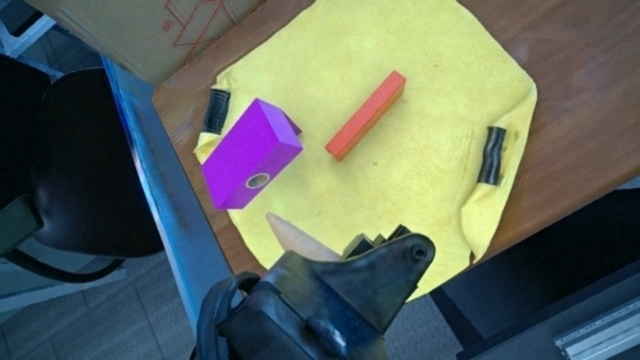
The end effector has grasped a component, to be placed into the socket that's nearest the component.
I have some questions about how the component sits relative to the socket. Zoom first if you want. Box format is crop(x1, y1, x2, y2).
crop(210, 140, 370, 300)
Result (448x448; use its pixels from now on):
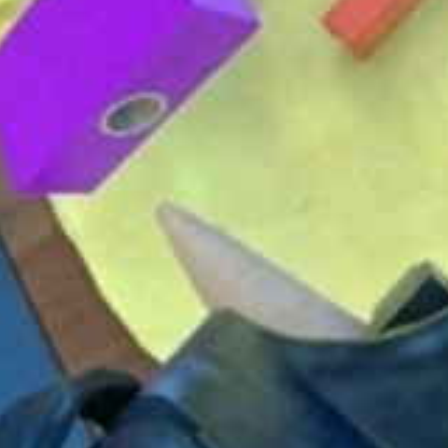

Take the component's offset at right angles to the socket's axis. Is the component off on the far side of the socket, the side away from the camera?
No

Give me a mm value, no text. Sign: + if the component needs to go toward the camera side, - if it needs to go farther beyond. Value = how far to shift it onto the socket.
-3

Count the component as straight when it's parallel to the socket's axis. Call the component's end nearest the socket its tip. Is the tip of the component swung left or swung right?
It's swung left.

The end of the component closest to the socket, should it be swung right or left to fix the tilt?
It should be swung right.
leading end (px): (160, 205)
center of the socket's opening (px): (134, 114)
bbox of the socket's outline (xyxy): [106, 97, 161, 131]
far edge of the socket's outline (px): (139, 127)
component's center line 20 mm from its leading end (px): (215, 264)
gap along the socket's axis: 28 mm
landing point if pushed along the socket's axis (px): (120, 114)
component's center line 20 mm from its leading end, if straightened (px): (192, 280)
